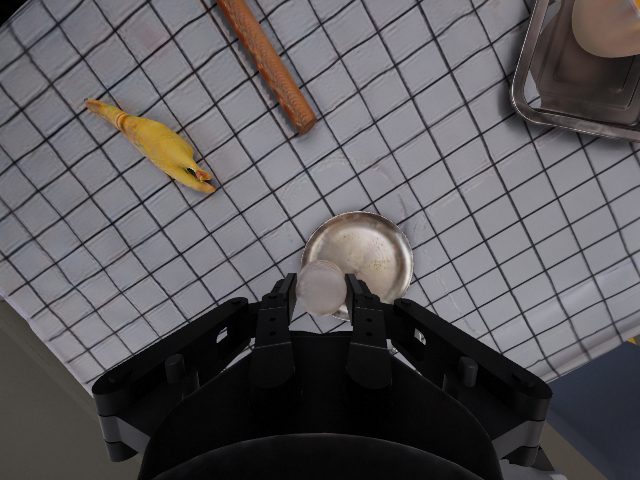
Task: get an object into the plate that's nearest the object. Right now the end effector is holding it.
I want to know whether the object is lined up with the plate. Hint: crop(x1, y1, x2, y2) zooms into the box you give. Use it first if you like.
crop(200, 120, 520, 440)
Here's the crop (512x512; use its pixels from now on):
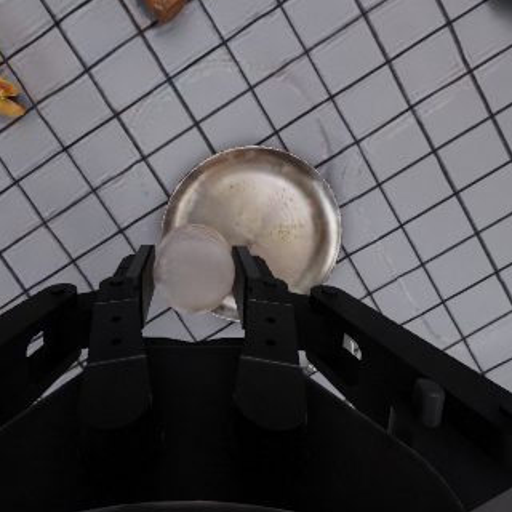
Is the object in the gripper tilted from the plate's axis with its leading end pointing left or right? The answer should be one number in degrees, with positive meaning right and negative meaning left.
1
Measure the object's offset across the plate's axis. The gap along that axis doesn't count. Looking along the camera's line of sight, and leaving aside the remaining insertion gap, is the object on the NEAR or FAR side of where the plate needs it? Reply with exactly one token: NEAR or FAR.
NEAR
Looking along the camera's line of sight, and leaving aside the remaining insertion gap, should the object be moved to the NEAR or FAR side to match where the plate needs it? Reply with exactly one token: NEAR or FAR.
FAR
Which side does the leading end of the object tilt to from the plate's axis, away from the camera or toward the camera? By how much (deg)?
Toward, 2°
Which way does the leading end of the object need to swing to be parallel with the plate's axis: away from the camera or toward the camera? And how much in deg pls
Away, 2°
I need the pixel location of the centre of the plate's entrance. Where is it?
(252, 237)
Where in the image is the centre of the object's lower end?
(193, 259)
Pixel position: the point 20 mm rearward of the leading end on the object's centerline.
(193, 278)
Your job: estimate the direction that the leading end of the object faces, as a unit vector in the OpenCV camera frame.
[0.01, -0.19, 0.98]
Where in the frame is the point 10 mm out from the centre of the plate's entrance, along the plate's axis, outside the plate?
(255, 241)
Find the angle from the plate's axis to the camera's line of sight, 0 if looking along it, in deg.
20°
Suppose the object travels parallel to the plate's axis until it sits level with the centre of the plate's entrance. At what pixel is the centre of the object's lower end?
(193, 222)
